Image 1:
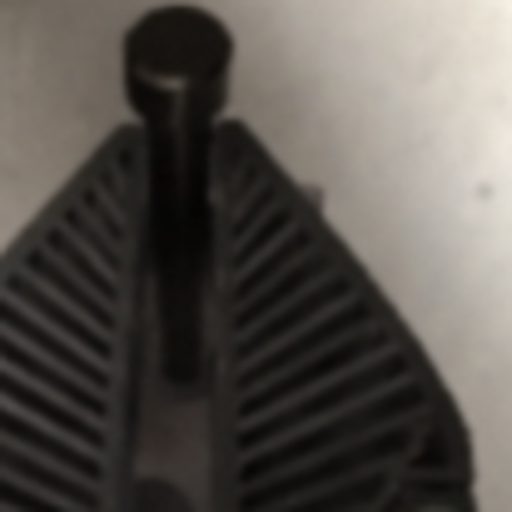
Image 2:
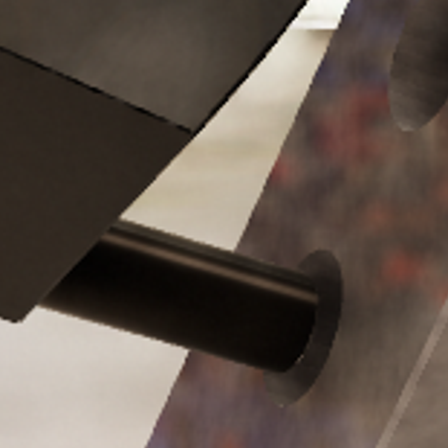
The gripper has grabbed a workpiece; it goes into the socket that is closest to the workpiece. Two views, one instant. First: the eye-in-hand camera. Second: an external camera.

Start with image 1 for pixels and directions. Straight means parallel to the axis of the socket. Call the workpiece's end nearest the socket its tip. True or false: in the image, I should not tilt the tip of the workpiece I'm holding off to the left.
False
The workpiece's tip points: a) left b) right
b
